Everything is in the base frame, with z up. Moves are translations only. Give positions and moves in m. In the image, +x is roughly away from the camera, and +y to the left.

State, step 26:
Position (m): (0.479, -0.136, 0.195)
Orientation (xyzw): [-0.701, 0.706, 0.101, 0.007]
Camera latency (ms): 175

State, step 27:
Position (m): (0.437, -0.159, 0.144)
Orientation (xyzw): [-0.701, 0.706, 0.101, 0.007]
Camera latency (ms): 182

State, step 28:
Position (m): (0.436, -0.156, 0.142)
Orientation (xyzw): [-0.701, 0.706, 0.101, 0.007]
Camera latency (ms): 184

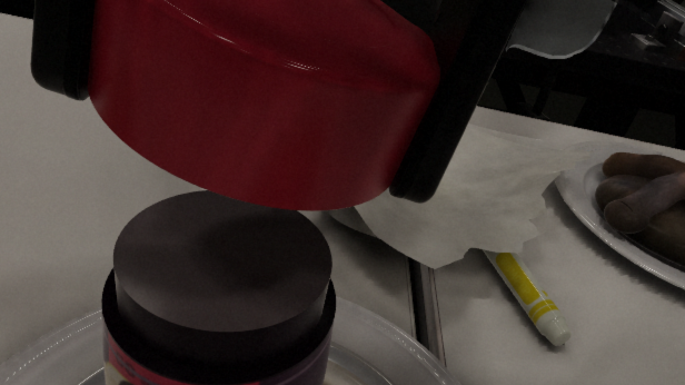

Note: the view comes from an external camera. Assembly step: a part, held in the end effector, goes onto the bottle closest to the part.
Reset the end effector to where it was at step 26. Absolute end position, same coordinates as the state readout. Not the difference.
(0.479, -0.136, 0.195)

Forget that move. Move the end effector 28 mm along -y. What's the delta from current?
(0.000, -0.028, 0.000)

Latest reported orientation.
[-0.701, 0.706, 0.101, 0.007]
